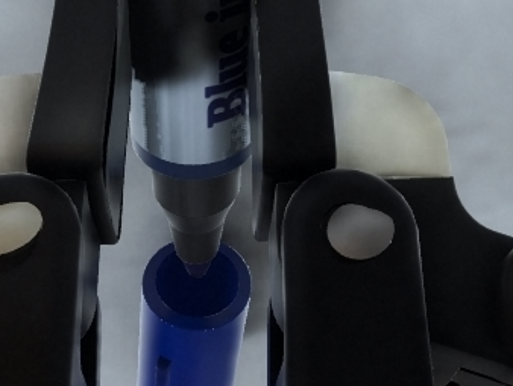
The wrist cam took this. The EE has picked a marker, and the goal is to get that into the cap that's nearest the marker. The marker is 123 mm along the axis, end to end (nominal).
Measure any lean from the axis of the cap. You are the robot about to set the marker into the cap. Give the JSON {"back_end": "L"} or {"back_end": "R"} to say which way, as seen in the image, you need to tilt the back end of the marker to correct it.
{"back_end": "R"}
